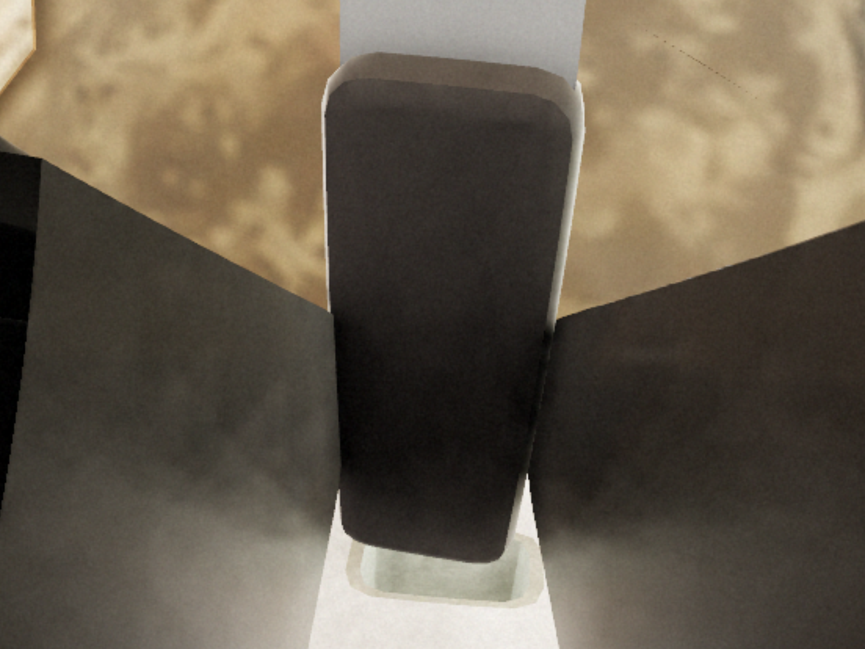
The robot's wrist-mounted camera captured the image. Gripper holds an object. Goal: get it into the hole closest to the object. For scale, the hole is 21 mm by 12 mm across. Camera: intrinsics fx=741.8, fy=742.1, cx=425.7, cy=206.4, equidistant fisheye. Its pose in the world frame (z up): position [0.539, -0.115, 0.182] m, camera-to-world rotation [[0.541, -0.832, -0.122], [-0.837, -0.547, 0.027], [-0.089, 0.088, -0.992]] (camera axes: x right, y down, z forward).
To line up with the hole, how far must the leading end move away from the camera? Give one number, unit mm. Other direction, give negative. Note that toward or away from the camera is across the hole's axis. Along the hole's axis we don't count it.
1.9

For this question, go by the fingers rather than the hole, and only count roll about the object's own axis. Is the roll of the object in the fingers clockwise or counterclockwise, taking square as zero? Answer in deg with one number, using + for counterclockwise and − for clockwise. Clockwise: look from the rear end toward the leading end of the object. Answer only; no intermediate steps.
-10

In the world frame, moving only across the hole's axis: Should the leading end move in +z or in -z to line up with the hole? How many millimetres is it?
-z, 1.9 mm

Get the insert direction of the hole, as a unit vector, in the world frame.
[-0.86, -0.47, -0.23]

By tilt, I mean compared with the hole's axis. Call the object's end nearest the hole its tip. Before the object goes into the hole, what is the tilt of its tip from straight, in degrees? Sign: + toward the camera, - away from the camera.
-10°

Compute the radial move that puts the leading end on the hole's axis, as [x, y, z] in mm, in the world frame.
[1.6, -2.0, -1.9]

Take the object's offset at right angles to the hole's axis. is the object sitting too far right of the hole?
no

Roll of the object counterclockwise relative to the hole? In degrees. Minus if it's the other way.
-5

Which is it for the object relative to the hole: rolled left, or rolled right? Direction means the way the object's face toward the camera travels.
Left

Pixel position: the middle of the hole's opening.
[446, 563]

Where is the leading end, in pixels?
[427, 529]

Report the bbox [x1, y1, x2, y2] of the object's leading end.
[350, 490, 504, 569]

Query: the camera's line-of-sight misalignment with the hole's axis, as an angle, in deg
44°

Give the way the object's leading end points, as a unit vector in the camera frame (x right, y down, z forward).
[-0.04, 0.88, 0.47]

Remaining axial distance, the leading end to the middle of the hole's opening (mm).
7.6 mm

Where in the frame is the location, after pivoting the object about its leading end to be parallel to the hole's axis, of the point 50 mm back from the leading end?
[457, 100]

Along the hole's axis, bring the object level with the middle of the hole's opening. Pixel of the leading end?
[424, 572]

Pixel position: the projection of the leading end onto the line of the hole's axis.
[450, 520]
